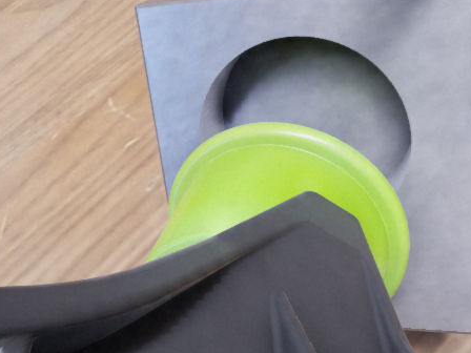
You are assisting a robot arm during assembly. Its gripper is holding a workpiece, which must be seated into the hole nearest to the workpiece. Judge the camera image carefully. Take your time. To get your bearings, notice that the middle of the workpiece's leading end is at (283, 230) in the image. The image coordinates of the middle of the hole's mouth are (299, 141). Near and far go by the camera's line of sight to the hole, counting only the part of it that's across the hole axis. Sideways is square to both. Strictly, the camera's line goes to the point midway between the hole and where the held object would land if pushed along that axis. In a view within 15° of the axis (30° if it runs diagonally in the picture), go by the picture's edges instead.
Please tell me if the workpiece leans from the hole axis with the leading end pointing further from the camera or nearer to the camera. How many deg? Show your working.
Leading end at (283, 230)
10 mm back along its center line: (271, 257)
If it were straight, that would be at (273, 252)
The difference has a component of 5.0 px further from the camera
At about 4.3 px/mm, that's 5.0 / 4.3 = 1.2 mm
Its tail end leans asin(1.2 / 10) = 7° that way, so its leading end points nearer to the camera
=> Nearer, 7°

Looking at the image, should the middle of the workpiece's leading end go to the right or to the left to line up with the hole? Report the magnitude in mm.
Left, 6.0 mm

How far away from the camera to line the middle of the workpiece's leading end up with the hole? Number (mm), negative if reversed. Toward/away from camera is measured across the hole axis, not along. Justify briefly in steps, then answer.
Leading end at (283, 230), hole at (299, 141)
Gap along the axis ≈ 32.7 mm
Pushed straight in, it lands at (311, 172)
Its miss has a component of 23.0 px further from the camera
Scale that way ≈ 3.7 px/mm
Offset = 23.0 / 3.7 = 6.2 mm
=> -6.2
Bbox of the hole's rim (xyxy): [199, 36, 411, 236]
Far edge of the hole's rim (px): (258, 223)
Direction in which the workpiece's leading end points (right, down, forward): [0.37, -0.46, 0.81]
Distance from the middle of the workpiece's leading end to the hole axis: 8.6 mm
